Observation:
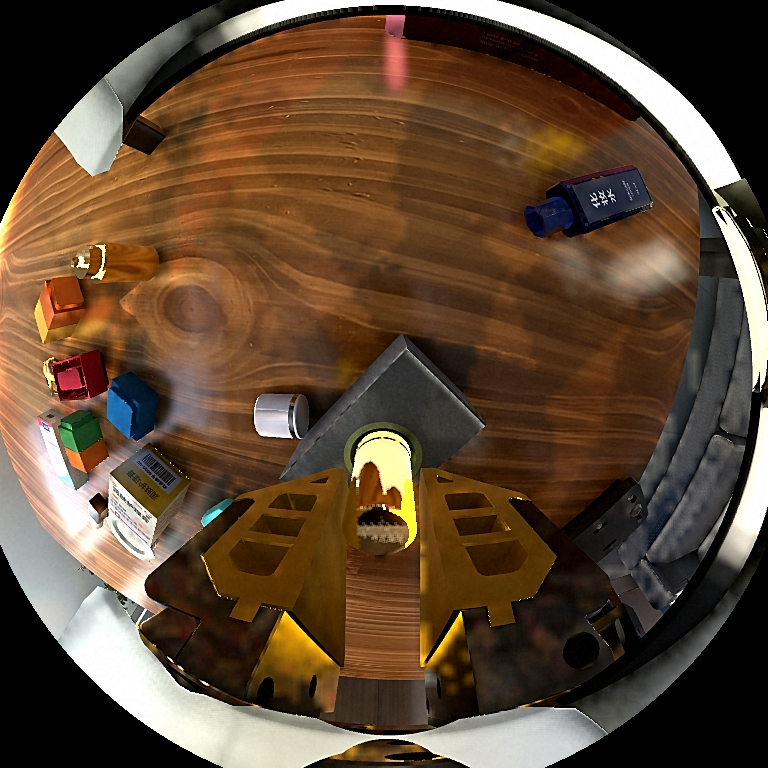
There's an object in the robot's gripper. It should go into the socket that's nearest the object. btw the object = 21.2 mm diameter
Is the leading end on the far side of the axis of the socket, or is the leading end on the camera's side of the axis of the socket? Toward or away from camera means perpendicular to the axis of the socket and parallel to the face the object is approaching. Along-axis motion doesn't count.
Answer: camera's side

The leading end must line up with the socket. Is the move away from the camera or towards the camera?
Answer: away

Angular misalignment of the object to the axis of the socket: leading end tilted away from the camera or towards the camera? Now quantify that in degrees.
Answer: towards, 1°
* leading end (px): (383, 455)
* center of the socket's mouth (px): (383, 457)
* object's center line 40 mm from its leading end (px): (379, 530)
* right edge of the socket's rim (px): (415, 458)
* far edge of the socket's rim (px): (382, 483)
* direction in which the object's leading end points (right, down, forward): [0.02, -0.31, 0.95]
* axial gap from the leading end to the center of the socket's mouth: 1.4 mm
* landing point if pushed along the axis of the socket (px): (383, 453)
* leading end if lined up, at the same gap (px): (382, 459)
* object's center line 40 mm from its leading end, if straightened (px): (380, 529)
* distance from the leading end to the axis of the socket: 2.0 mm
